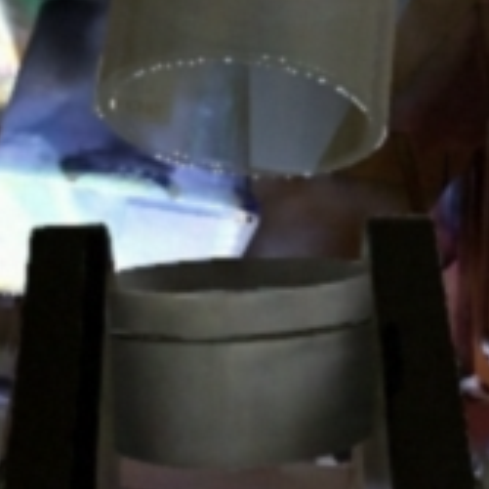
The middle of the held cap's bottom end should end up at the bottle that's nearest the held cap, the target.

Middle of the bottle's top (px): [241, 121]
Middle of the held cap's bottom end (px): [236, 272]
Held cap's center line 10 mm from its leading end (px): [240, 378]
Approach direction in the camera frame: [0.08, -0.91, 0.40]
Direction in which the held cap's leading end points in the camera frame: [-0.04, -1.00, -0.05]
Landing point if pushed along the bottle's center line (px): [248, 170]
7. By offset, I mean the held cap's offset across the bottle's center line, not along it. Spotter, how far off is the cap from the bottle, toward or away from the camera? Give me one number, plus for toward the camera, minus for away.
-11.0 mm
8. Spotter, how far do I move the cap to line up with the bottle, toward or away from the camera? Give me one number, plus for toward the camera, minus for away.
+11.0 mm
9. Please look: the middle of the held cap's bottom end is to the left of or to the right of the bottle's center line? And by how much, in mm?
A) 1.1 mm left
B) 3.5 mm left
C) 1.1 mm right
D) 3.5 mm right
C
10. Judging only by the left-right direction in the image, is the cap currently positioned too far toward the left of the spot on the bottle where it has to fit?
No
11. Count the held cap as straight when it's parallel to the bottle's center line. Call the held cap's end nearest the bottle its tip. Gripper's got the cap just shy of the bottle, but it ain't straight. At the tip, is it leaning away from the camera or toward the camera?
Toward
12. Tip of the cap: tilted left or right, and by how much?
Left by 9°
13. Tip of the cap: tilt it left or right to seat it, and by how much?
Right by 9°
